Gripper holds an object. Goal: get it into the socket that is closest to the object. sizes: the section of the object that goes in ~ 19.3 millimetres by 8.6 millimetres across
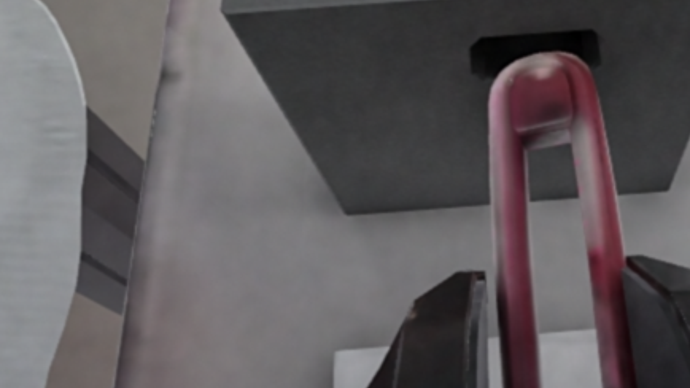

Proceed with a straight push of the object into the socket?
Not yet. Twist the object 13° clockwise, as seen from its back end. Then slide it straight in.

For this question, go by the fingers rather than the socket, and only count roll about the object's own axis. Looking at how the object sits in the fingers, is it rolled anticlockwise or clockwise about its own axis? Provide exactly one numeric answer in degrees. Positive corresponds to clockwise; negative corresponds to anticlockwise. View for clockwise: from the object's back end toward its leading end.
-13

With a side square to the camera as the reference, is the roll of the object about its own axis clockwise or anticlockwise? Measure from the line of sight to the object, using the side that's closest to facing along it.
anticlockwise

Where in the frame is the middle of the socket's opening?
(536, 56)

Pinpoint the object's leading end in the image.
(540, 61)

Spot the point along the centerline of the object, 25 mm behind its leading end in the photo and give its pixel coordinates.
(551, 184)

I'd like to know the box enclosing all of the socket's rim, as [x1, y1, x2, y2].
[467, 29, 604, 82]

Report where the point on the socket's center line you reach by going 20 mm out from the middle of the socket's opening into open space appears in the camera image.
(546, 153)

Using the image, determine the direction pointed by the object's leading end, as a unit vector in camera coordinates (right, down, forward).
[-0.06, -0.89, 0.46]

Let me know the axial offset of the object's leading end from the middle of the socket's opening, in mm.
1

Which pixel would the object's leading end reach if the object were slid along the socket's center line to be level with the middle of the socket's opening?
(539, 56)
